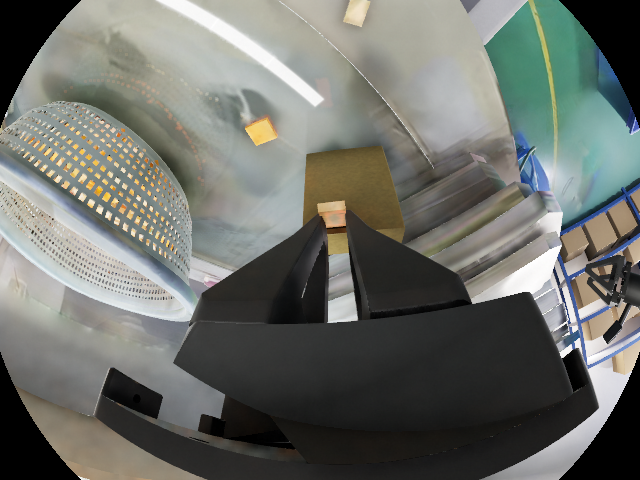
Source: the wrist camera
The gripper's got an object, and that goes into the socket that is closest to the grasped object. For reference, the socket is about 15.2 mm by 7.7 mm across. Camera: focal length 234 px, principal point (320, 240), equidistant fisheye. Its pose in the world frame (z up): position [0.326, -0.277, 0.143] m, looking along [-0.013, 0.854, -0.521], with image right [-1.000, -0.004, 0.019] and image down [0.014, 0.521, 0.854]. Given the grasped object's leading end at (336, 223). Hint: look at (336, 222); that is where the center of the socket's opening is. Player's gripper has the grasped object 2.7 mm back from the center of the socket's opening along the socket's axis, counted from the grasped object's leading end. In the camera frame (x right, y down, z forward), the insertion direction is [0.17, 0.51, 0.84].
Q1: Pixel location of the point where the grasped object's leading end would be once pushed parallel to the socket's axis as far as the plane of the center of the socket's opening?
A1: (337, 226)

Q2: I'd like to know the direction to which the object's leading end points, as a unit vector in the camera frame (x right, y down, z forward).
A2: [0.15, 0.18, 0.97]

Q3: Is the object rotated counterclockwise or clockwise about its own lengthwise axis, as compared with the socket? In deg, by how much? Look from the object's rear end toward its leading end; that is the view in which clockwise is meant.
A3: counterclockwise, 1°

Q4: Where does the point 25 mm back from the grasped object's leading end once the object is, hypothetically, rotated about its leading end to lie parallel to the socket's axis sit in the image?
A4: (330, 191)

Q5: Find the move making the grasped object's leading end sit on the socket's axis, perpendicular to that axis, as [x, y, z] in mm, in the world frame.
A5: [0.0, 0.0, -2.3]

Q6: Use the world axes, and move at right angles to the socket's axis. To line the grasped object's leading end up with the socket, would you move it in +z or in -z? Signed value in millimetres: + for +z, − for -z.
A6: -2

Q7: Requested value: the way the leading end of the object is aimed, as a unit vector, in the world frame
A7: [-0.16, 0.92, -0.35]

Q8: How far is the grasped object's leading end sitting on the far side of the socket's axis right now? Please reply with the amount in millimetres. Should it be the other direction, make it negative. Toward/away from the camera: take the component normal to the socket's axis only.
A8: -2

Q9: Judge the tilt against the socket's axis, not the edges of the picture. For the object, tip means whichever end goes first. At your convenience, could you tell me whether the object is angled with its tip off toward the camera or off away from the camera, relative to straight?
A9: Away

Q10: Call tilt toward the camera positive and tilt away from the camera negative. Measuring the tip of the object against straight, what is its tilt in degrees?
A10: -21°

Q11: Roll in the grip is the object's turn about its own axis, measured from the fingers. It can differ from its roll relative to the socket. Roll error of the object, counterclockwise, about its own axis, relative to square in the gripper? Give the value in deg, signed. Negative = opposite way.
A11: 0
